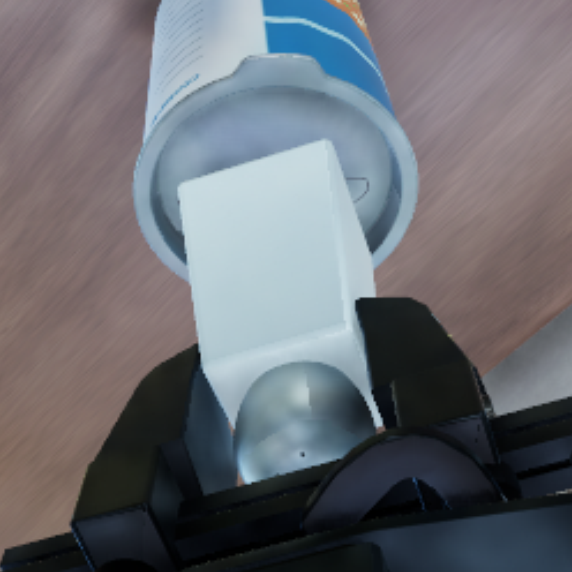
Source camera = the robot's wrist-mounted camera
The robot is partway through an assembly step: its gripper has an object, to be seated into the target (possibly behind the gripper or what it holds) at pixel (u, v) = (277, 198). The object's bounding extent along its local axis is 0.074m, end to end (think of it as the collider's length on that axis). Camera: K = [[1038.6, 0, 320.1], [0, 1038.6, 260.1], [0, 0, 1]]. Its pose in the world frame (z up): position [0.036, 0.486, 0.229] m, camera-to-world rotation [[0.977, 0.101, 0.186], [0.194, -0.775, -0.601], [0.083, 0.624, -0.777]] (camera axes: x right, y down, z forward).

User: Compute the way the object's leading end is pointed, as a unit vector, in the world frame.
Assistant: [-0.02, 0.00, -1.00]
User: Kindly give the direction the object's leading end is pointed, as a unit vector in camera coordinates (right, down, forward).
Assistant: [-0.10, -0.62, 0.78]
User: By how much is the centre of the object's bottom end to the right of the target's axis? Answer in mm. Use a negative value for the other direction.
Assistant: -0.3
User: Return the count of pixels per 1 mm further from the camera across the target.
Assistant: 3.5
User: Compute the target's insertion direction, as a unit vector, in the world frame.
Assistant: [0.00, 0.00, -1.00]
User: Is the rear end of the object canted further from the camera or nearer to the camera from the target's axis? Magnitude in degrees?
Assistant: 0.1° further
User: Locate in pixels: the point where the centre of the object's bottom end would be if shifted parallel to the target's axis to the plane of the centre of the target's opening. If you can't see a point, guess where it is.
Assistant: (275, 196)
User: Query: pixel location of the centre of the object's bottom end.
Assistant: (278, 222)
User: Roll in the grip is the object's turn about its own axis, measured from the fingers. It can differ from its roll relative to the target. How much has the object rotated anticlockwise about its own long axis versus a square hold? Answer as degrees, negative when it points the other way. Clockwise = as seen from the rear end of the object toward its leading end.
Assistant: 0.3
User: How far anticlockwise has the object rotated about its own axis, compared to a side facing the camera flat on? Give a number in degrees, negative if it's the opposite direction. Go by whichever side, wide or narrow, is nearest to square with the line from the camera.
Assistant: 12.2
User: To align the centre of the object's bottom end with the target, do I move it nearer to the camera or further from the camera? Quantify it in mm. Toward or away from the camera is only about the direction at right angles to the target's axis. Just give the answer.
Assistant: 0.6 mm further
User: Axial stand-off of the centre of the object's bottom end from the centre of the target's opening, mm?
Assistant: 10.3 mm
